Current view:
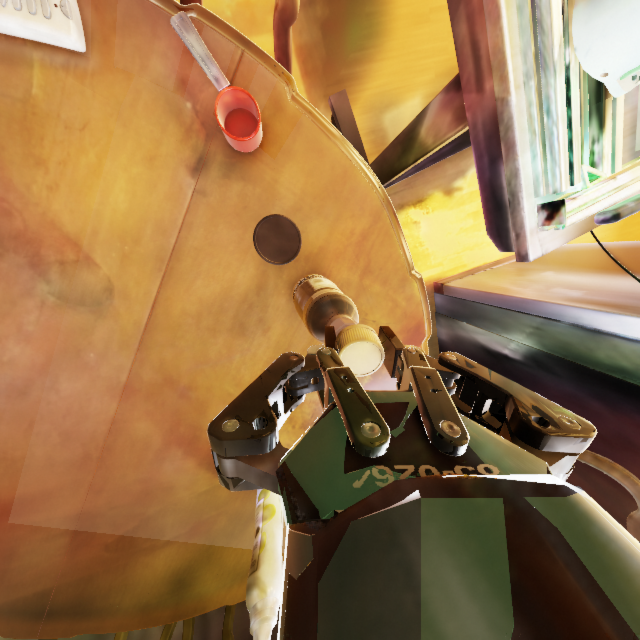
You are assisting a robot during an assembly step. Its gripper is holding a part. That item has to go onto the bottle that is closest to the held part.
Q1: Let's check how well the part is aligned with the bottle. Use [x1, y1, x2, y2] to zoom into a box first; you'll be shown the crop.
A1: [310, 290, 410, 390]
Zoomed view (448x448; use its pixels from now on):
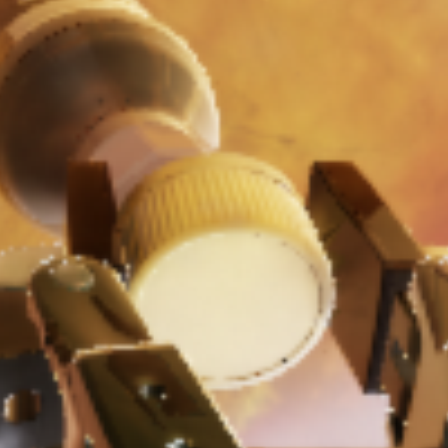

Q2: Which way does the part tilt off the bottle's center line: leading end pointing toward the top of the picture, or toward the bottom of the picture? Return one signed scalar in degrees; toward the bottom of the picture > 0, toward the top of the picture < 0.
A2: -12

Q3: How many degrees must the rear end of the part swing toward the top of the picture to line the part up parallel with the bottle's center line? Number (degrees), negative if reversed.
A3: 12

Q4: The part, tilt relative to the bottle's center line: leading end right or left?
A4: Right

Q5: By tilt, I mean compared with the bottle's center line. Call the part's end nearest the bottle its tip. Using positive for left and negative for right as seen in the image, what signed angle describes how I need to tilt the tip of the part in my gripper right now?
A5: 9°
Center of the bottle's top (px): [175, 219]
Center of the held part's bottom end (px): [208, 238]
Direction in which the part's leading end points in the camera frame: [-0.01, -0.47, 0.88]
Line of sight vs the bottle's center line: 27°
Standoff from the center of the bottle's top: 7.1 mm
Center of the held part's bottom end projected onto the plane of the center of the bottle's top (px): [194, 223]
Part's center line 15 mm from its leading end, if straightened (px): [240, 275]
